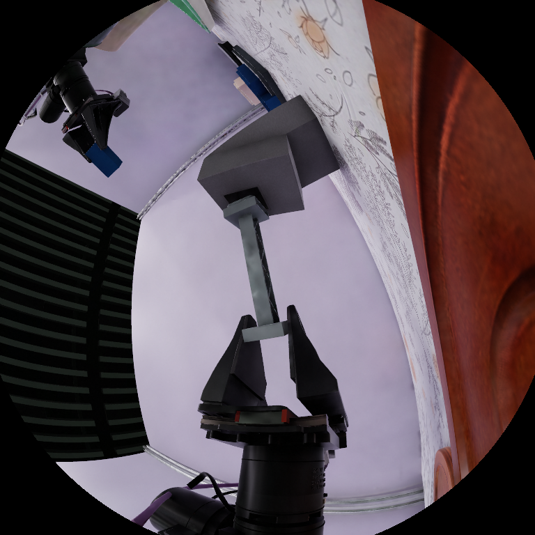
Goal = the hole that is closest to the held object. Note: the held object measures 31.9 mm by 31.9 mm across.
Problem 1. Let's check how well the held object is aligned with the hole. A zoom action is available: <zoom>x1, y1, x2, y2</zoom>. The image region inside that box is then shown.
<zoom>120, 140, 320, 340</zoom>
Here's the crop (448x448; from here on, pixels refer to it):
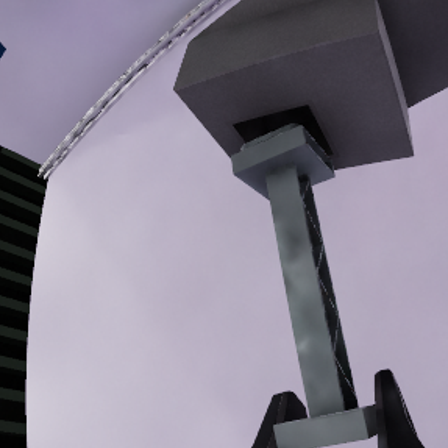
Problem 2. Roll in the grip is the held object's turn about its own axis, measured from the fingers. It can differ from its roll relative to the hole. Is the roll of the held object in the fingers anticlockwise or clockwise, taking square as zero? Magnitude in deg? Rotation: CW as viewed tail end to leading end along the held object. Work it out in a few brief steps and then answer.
Across its leading end, its midline runs from (254, 159) to (310, 136)
Square in the fingers, that would run from (253, 159) to (310, 136)
So it's rolled about 2° anticlockwise
=> Anticlockwise, 2°
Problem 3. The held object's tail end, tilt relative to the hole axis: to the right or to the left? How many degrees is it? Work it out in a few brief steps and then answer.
Leading end at (281, 148)
50 mm back along its center line: (302, 256)
If it were straight, that would be at (274, 253)
The difference has a component of 28.3 px to the right
At about 2.68 px/mm, that's 28.3 / 2.68 = 10.6 mm
Its tail end leans asin(10.6 / 50) = 12° that way, so its leading end points to the left
=> Right, 12°
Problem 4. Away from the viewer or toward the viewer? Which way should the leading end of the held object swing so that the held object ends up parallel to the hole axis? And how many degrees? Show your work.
If it were straight, the held object would be seen about 51° from end-on
It's seen about 56° from end-on
Its tail end leans 56 - 51 = 5° away from the viewer, so its leading end points toward the viewer
=> Away, 5°
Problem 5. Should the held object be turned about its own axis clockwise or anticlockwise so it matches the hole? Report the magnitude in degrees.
Clockwise, 4°
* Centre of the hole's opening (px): (284, 139)
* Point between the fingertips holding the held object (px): (347, 406)
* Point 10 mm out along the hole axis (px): (283, 157)
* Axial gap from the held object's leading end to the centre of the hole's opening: 5.3 mm
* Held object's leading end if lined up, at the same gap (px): (284, 148)
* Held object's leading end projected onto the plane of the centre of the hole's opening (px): (282, 138)
